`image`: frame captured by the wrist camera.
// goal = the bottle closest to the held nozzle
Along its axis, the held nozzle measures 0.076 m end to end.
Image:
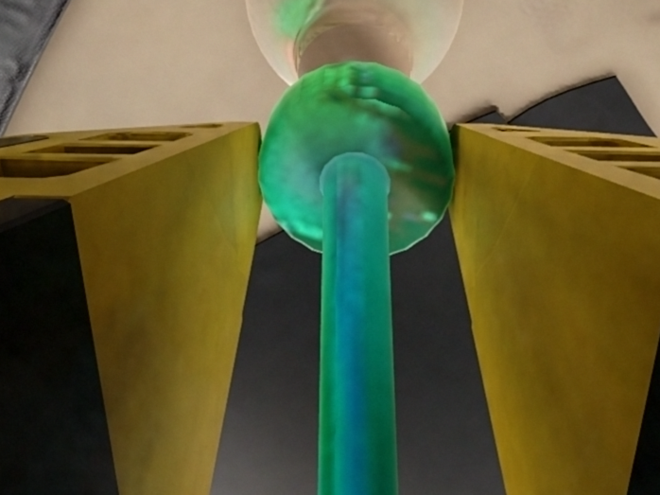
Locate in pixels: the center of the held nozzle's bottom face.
(355, 144)
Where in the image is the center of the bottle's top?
(353, 75)
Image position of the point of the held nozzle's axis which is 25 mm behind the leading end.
(353, 231)
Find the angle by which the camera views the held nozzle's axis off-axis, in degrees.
28
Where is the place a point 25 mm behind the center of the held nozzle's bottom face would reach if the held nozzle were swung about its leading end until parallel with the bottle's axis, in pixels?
(356, 251)
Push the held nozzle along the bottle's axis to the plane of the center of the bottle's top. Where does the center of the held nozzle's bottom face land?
(354, 75)
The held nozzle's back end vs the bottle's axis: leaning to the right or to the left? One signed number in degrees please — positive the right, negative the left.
-1
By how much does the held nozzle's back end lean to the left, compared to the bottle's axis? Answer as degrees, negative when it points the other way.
1
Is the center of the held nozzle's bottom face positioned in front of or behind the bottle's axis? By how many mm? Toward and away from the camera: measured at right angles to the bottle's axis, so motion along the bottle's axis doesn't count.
0.1 mm in front
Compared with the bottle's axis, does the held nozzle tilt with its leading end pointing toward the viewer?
no
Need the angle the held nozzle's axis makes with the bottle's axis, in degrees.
8
